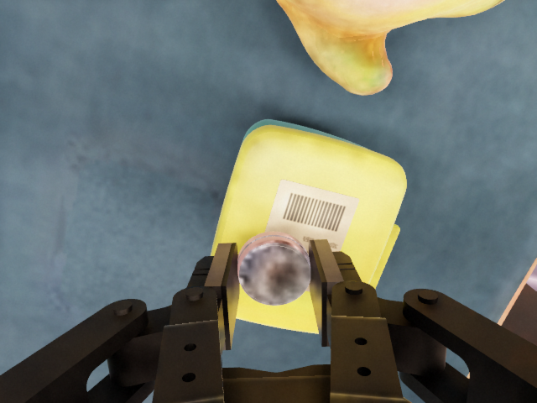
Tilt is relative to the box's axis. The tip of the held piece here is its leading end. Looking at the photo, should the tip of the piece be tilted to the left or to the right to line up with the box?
To the left.
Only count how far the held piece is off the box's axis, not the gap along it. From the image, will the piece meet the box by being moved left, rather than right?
No
